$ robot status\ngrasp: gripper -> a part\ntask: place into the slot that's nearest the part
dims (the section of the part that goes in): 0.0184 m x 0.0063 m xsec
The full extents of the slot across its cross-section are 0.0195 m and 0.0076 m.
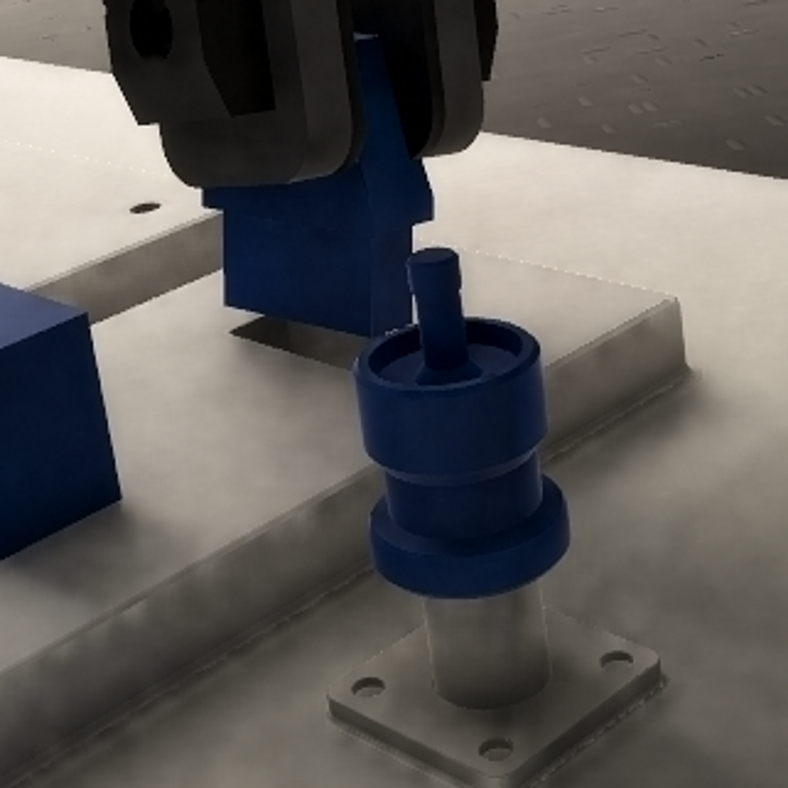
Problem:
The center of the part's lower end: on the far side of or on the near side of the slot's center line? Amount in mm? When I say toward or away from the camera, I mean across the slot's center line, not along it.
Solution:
Far side, 0.2 mm
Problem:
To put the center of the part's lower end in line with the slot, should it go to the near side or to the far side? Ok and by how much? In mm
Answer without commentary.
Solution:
Near side, 0.2 mm
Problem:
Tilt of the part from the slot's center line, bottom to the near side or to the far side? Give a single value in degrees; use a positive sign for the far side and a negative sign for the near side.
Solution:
-5.5
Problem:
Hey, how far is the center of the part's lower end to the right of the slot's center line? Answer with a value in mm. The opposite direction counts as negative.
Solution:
0.0
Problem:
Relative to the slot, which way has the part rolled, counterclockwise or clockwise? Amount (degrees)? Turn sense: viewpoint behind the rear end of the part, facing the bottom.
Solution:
Counterclockwise, 8.5°
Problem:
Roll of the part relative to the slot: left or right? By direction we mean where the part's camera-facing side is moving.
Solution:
Right
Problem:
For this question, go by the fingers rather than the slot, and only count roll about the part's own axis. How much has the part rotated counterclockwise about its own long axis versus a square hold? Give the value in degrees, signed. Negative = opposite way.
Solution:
9.6
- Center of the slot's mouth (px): [320, 337]
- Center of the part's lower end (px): [316, 314]
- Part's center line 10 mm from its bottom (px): [315, 211]
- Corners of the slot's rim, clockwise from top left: [226, 331], [284, 305], [420, 343], [361, 373]
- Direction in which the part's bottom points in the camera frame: [0.00, 0.99, 0.15]
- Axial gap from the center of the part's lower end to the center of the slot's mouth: 2.3 mm
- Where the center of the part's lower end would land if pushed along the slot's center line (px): [320, 336]
